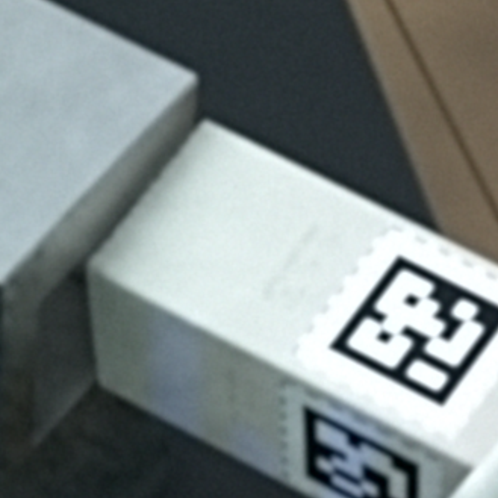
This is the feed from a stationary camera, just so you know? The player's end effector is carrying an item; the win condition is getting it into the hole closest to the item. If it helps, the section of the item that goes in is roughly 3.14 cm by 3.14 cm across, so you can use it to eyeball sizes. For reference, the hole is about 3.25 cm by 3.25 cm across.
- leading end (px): (149, 252)
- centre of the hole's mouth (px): (97, 310)
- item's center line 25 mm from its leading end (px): (290, 325)
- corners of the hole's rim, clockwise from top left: (163, 170), (152, 317), (32, 449), (38, 303)
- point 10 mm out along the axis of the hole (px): (153, 340)
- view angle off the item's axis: 69°
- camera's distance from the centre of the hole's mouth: 65.2 cm
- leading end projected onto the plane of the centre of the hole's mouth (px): (140, 247)
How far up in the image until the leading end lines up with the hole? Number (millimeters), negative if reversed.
-11.3
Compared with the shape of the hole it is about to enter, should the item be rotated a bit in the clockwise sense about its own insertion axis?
Yes
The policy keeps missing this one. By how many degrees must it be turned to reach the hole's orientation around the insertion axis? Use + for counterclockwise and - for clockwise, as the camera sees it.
-9°
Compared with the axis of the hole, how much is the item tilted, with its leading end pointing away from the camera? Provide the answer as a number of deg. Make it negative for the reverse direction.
0
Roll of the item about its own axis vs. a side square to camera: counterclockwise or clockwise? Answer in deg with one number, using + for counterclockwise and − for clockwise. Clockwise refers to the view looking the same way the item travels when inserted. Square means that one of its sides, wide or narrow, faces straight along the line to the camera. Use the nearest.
-29
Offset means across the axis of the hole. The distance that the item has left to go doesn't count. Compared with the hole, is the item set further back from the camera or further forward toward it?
Further back
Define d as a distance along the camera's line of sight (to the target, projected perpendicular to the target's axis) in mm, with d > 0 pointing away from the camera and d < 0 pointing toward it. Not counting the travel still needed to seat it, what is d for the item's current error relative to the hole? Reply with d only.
3.9
